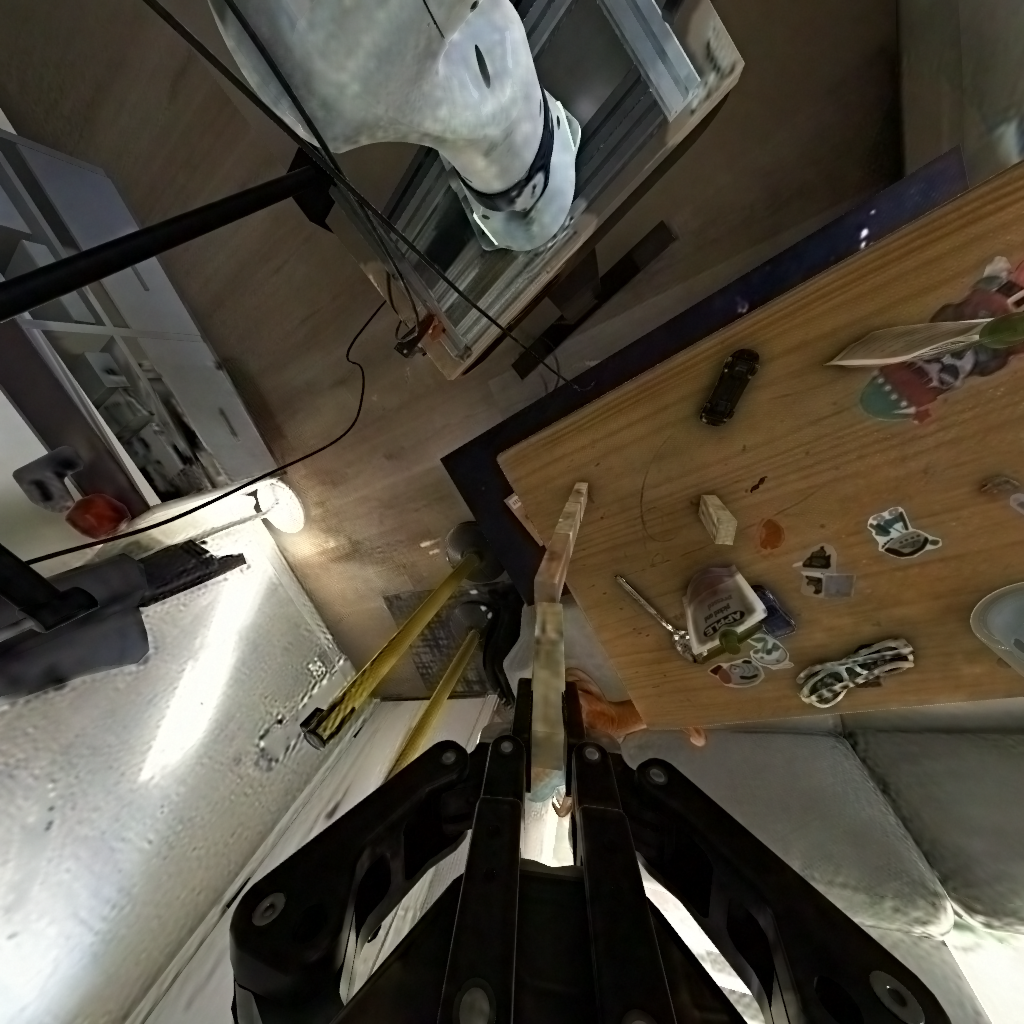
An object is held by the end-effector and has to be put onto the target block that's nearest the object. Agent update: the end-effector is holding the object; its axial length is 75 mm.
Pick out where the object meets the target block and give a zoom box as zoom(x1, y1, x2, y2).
zoom(450, 500, 700, 750)
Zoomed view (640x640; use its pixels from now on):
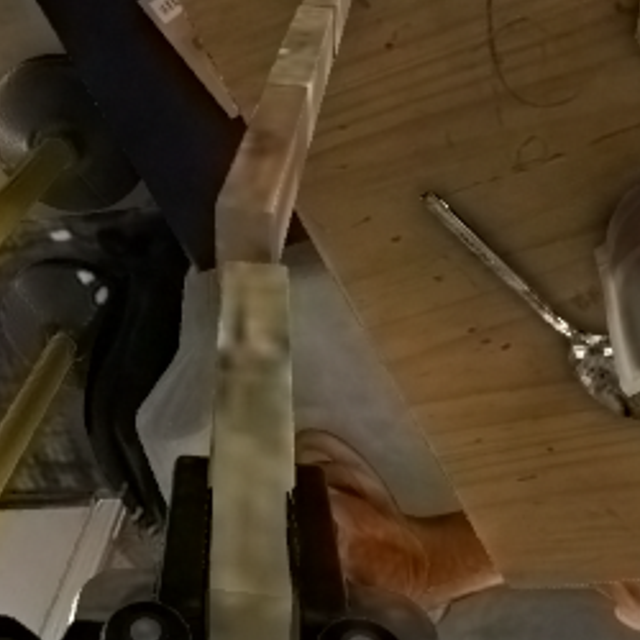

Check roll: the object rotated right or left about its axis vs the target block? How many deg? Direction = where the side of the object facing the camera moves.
right, 3 degrees

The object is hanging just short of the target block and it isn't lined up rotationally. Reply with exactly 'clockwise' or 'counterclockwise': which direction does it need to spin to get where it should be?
counterclockwise

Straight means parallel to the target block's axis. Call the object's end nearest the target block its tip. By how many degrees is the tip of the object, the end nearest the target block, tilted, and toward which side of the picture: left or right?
11° to the left

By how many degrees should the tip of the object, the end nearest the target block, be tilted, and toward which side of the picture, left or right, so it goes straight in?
11° to the right

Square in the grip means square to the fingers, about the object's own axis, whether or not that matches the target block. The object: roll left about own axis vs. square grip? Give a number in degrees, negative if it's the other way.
-1
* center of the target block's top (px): (243, 249)
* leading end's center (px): (252, 303)
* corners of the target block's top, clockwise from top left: (213, 204), (272, 212), (272, 293), (215, 284)
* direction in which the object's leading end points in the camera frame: [0.11, -0.41, 0.91]
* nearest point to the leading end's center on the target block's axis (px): (227, 296)
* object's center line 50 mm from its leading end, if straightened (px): (201, 479)
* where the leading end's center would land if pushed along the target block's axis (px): (266, 255)
